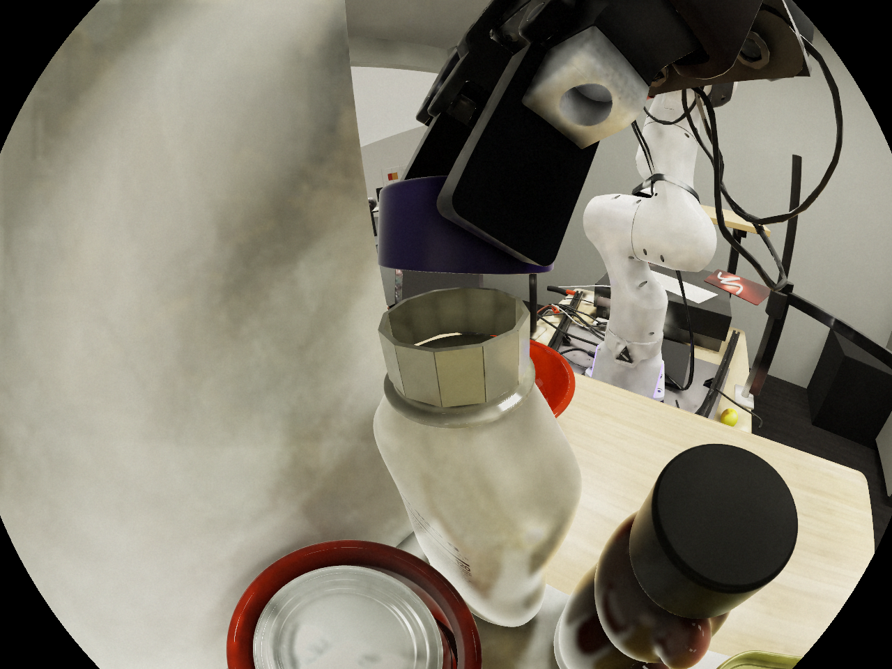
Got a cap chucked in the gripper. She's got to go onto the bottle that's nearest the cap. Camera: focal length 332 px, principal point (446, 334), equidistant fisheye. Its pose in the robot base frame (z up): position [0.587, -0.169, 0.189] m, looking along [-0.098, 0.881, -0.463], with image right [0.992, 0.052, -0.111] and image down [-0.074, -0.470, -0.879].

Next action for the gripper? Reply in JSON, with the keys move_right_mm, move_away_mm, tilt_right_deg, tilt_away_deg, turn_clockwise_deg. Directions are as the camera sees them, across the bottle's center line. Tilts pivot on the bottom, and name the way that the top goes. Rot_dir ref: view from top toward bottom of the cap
{"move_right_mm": -4.5, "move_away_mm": -3.0, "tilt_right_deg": -7, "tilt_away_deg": -11, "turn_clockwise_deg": 0}

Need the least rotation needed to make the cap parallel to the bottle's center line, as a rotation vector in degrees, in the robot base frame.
[11, -6, 0]

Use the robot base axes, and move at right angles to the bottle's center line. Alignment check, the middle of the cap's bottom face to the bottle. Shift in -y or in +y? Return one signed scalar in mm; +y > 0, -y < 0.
-3.2

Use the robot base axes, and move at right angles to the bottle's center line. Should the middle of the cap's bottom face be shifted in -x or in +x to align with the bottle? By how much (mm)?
-x, 4.3 mm

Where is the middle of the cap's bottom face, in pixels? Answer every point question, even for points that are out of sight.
(467, 264)

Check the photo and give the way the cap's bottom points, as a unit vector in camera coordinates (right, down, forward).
[-0.01, 0.95, 0.30]

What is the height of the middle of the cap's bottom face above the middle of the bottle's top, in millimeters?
10.6 mm

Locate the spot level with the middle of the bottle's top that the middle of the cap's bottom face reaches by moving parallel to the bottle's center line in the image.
(470, 305)
